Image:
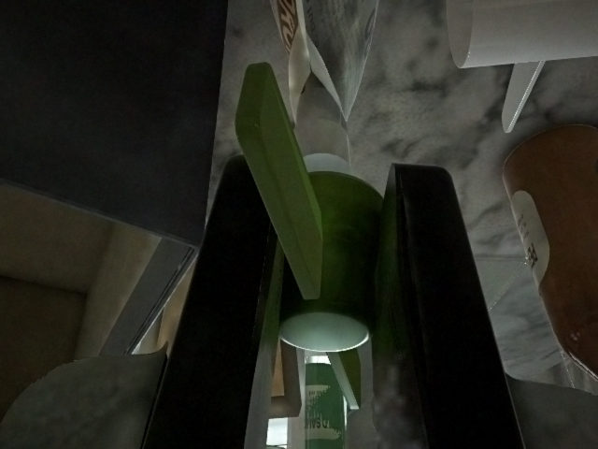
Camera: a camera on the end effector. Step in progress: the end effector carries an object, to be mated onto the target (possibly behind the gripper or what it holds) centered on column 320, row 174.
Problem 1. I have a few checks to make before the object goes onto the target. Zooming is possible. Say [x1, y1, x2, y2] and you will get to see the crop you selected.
[150, 60, 480, 390]
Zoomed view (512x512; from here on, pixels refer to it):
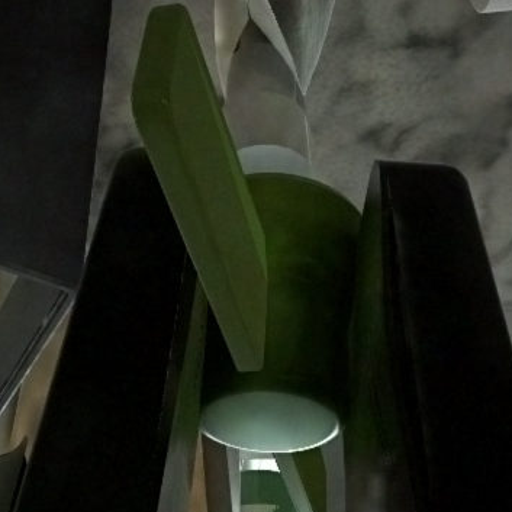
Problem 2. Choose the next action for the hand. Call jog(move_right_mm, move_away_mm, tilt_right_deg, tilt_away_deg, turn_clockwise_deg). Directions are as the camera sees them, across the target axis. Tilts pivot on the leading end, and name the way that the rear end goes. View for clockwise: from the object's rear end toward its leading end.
jog(-0.7, 2.0, 4, 2, 0)
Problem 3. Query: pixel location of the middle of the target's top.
(263, 178)
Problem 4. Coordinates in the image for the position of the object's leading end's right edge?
(364, 224)
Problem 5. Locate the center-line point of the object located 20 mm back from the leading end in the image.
(264, 418)
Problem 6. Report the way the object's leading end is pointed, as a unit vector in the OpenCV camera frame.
[0.06, -0.79, 0.61]
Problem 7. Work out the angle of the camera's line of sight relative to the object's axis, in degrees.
50 degrees
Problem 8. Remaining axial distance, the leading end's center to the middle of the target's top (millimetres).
7.4 mm
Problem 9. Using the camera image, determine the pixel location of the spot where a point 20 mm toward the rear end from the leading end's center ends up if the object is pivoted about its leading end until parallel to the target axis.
(282, 422)
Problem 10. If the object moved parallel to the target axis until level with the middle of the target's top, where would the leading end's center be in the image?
(269, 164)
